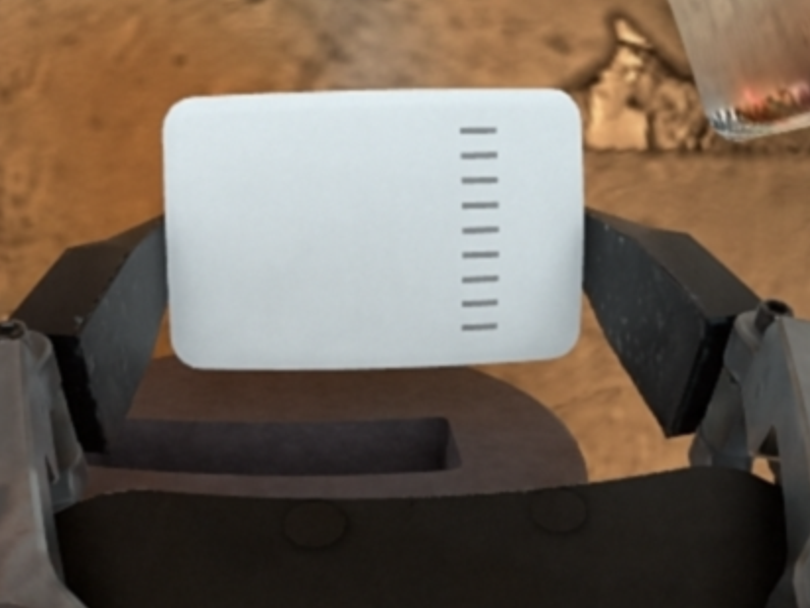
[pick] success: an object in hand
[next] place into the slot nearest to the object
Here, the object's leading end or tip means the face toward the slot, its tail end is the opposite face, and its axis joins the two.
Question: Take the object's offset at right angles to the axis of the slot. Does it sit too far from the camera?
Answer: Yes.
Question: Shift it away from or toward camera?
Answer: Toward
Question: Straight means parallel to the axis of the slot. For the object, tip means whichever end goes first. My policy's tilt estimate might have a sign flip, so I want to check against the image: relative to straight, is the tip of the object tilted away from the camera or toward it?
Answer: The tip is tilted toward the camera.
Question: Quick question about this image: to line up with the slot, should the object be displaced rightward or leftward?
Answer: It should be displaced leftward.
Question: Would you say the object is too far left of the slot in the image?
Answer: No
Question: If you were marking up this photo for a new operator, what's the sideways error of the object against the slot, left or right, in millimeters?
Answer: Right, 24.7 mm
